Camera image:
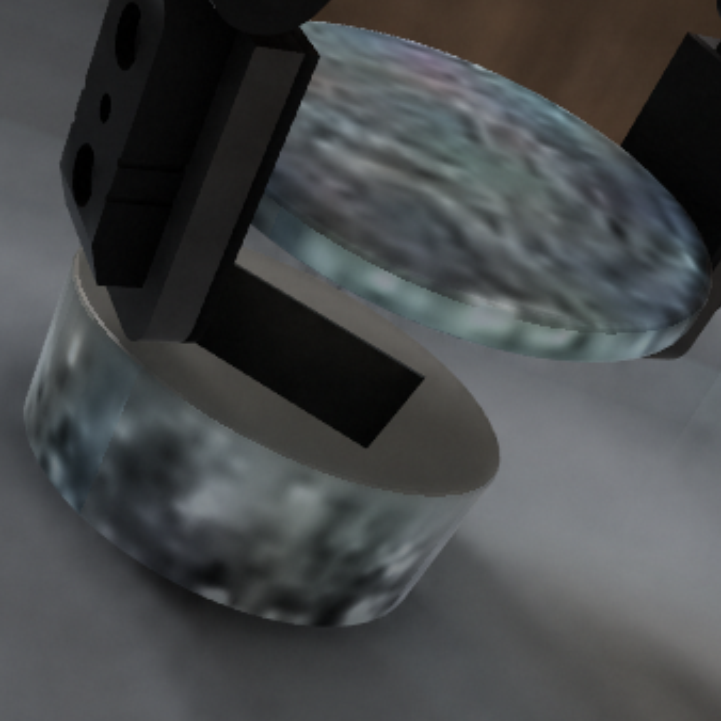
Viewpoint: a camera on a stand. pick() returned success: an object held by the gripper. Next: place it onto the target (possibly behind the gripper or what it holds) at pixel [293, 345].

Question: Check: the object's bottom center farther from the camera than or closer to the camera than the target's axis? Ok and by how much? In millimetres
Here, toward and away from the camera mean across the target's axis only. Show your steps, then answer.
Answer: Bottom at [438, 187], target at [293, 345]
Gap along the axis ≈ 28.2 mm
Pushed straight on, it lands at [332, 383]
Its miss has a component of 15.3 px closer to the camera
Scale that way ≈ 2.88 px/mm
Offset = 15.3 / 2.88 = 5.3 mm
Answer: Closer, 5.3 mm
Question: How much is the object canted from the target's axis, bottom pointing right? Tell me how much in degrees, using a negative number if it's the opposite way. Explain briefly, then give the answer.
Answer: Bottom at [438, 187]
10 mm back along its center line: [473, 114]
If it were straight, that would be at [479, 111]
The difference has a component of 4.4 px left
At about 8.78 px/mm, that's 4.4 / 8.78 = 0.5 mm
Its tail end leans asin(0.5 / 10) = 3° that way, so its bottom points right
Answer: 3
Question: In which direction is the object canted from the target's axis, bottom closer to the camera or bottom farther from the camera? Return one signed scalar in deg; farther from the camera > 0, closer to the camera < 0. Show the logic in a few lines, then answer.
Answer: If it were straight, the object would be seen about 78° from end-on
It's seen about 66° from end-on
Its tail end leans 78 - 66 = 12° closer to the camera, so its bottom points farther from the camera
Answer: 12
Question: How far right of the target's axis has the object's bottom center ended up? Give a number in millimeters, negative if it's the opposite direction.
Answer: 6.6
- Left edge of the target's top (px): [87, 234]
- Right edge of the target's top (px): [505, 458]
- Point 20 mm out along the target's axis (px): [363, 211]
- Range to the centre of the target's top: 16.7 cm
